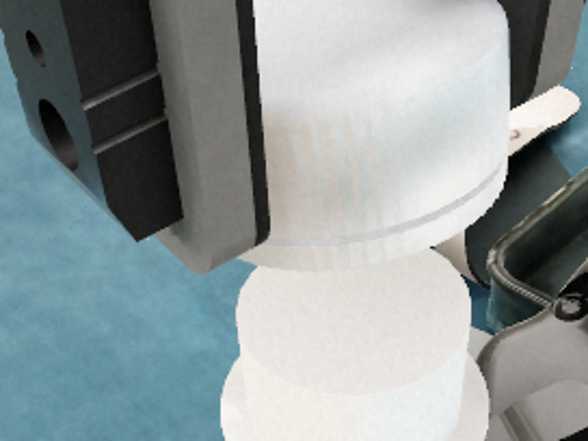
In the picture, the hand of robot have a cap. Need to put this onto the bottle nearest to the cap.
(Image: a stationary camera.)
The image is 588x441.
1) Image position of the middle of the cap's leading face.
(349, 188)
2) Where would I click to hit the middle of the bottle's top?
(351, 305)
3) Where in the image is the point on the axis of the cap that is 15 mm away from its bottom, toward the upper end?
(330, 50)
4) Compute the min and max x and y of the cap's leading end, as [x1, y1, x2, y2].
[202, 119, 506, 273]
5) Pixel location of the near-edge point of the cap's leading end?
(345, 272)
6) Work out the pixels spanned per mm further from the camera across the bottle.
6.6
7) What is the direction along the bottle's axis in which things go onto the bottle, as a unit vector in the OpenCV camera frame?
[0.11, 0.61, 0.79]
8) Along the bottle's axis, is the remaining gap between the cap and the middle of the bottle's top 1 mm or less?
no
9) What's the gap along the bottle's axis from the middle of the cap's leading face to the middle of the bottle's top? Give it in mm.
8.6 mm
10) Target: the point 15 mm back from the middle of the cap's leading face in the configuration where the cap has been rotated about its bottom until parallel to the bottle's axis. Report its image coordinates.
(349, 62)
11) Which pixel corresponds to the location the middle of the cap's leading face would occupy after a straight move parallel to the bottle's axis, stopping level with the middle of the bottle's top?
(349, 250)
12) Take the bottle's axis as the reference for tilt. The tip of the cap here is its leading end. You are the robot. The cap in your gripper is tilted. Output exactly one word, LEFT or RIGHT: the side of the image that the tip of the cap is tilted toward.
RIGHT
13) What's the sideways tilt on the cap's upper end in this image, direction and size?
Left, 7.3°
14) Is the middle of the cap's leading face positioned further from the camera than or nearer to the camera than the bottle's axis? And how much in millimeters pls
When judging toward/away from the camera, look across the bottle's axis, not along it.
further, 8.9 mm
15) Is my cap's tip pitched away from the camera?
No.
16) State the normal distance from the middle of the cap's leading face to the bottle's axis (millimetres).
8.9 mm
